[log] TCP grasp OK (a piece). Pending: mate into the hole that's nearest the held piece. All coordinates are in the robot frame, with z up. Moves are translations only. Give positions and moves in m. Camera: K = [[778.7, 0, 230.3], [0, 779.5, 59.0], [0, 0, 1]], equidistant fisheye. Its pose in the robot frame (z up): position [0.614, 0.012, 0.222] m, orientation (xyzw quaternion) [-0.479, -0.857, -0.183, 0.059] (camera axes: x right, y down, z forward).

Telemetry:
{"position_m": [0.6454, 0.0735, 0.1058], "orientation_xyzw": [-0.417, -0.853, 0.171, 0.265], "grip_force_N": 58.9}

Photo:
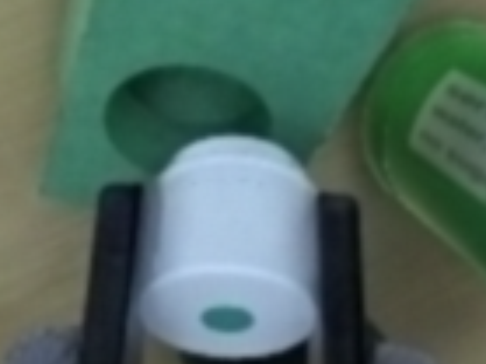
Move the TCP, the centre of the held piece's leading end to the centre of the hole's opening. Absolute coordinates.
[0.6437, 0.0662, 0.0899]
